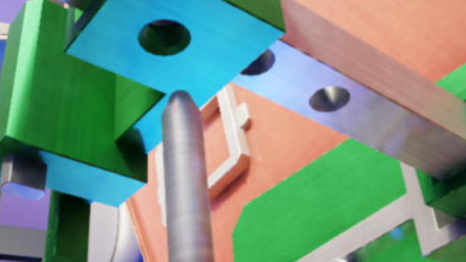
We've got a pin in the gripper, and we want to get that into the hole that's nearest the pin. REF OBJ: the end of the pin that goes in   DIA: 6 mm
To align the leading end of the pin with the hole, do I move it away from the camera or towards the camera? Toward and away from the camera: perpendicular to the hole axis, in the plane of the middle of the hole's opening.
away
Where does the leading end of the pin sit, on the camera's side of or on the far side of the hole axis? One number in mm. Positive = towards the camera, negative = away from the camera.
+0.6
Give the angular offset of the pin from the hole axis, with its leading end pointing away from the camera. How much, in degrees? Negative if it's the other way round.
-5
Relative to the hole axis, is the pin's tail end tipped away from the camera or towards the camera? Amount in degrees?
5° away
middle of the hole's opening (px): (164, 37)
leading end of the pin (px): (179, 93)
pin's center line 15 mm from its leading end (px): (186, 184)
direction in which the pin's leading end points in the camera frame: [-0.08, -0.85, 0.52]
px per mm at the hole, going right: 6.2
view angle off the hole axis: 46°
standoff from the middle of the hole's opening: 12.3 mm
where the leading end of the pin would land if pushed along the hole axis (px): (177, 34)
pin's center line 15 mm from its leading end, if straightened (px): (184, 179)
